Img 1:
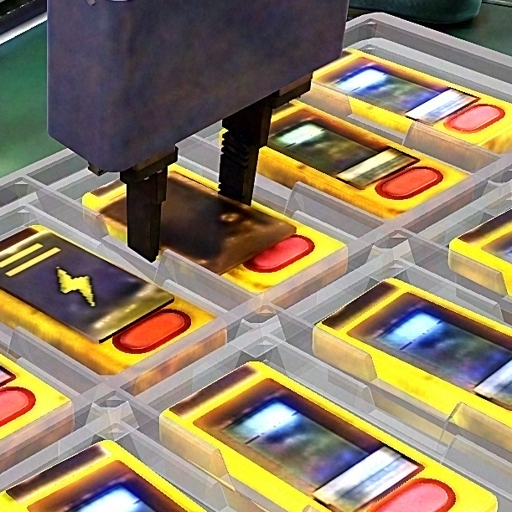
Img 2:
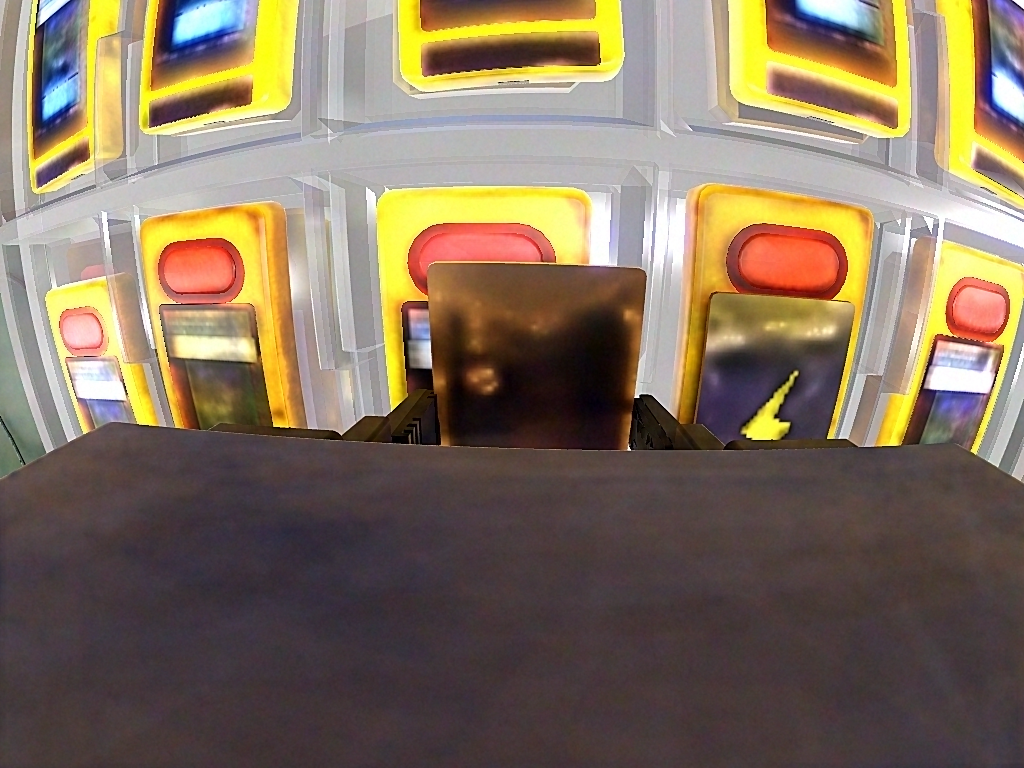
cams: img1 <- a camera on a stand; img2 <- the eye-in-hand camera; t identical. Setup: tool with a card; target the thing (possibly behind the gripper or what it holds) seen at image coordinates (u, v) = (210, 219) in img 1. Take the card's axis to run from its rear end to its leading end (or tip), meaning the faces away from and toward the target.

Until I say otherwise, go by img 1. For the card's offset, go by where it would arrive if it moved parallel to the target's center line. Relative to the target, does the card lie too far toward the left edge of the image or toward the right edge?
It lies too far toward the left edge.
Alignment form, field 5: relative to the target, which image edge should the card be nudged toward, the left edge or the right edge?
Right edge
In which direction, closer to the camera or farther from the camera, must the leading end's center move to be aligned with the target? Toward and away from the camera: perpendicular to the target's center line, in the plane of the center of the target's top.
Farther
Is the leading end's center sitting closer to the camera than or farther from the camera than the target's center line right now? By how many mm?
Closer, 12 mm
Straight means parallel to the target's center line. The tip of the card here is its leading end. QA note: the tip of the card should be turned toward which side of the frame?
Left
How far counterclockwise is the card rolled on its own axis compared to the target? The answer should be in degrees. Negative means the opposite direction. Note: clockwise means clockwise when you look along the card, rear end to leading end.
0
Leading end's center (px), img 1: x=191, y=223
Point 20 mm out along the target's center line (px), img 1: x=210, y=183
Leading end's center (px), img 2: x=533, y=417
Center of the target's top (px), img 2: x=482, y=414
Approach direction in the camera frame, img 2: [0.09, -0.39, 0.92]
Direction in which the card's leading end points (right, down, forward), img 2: [0.07, -0.42, 0.91]
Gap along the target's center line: 5 mm
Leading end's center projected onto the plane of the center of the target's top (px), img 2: x=534, y=409
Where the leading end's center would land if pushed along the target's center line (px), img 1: x=191, y=232
